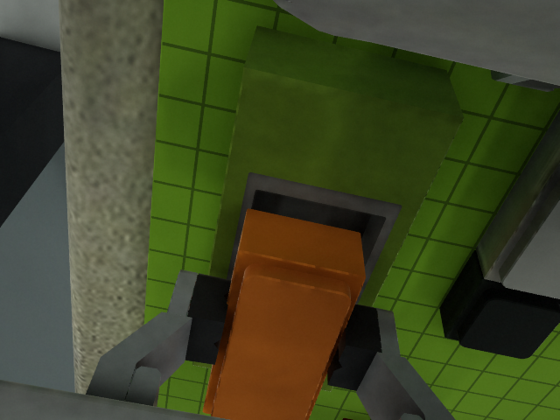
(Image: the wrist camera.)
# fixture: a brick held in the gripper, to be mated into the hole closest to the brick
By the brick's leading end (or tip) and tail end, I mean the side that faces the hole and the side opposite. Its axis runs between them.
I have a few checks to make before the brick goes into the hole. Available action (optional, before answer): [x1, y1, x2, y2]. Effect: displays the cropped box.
[90, 100, 410, 420]
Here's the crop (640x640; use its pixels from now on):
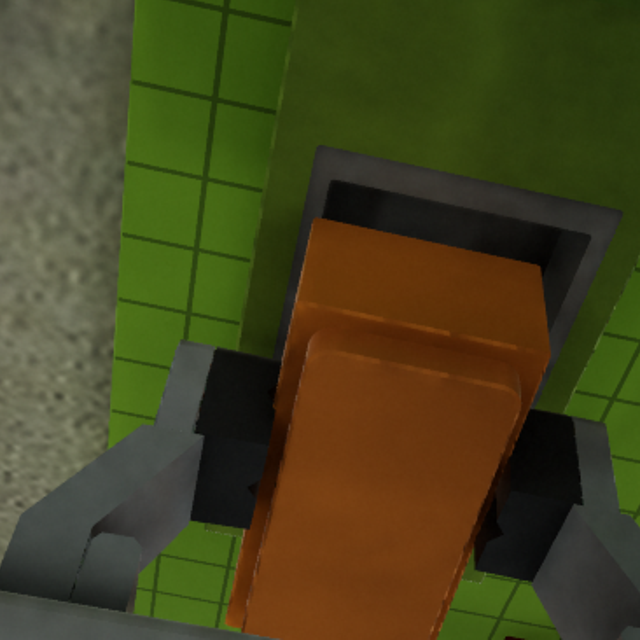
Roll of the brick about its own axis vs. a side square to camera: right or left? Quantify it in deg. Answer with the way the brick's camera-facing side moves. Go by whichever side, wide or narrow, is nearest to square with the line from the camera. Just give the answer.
right, 9°
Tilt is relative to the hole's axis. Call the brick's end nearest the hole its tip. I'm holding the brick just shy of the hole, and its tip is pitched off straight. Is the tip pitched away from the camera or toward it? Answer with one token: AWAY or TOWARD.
AWAY
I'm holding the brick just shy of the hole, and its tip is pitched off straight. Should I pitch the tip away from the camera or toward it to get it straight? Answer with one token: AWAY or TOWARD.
TOWARD
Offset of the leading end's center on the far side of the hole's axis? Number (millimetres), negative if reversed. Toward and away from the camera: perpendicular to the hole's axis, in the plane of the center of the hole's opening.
2
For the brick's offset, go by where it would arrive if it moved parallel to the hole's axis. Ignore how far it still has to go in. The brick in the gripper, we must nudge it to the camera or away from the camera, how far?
To the camera, 2 mm.
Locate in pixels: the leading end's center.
(378, 409)
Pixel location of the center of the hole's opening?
(407, 375)
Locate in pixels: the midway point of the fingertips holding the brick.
(384, 403)
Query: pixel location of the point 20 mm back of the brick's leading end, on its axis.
(369, 510)
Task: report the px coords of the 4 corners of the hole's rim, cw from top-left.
(330, 178), (592, 235), (465, 524), (262, 484)
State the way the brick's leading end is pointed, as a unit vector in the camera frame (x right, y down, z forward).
[0.06, -0.54, 0.84]
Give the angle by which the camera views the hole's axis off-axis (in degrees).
47°
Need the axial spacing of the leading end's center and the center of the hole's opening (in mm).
6 mm
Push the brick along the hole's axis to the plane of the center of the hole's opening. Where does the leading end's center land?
(381, 382)
